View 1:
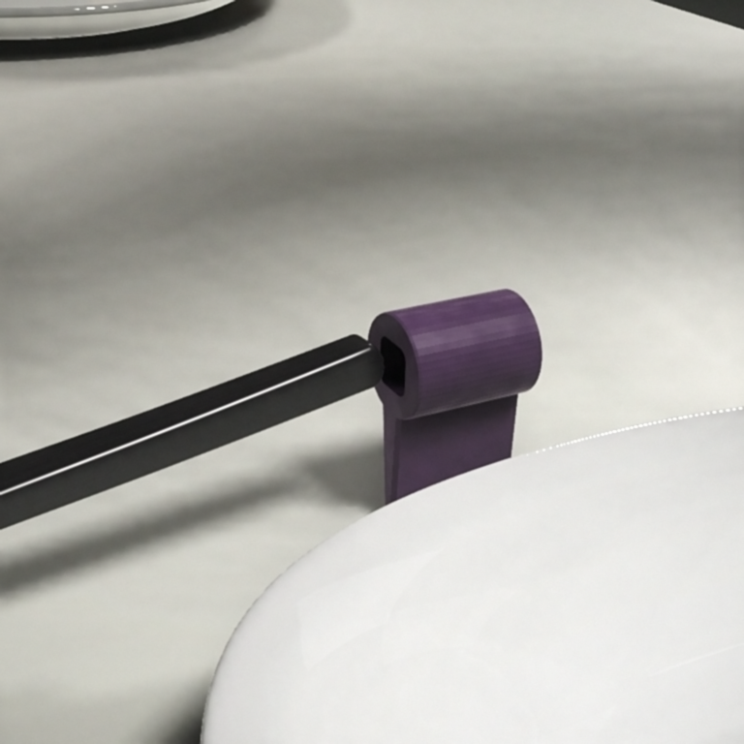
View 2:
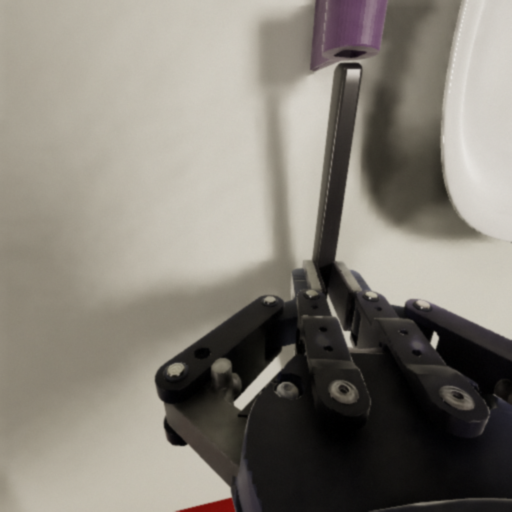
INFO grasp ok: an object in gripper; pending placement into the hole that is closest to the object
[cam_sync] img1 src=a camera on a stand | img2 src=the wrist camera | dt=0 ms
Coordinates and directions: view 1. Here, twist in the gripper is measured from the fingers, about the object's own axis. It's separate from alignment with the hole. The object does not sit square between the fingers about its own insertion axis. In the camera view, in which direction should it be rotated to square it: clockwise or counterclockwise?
Counterclockwise

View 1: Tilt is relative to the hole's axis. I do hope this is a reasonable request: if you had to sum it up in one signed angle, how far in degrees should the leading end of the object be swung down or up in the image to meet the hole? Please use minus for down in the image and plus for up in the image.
-8.1°

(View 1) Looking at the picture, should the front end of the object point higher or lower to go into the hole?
lower

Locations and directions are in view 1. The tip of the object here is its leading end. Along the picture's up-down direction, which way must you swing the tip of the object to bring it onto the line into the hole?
Downward

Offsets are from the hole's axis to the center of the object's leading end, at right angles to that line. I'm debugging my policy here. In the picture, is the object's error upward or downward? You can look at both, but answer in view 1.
Upward

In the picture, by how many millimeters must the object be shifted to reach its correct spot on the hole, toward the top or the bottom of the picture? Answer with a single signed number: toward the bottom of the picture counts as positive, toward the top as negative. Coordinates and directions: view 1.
+2.8 mm

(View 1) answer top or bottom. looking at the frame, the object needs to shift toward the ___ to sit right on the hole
bottom
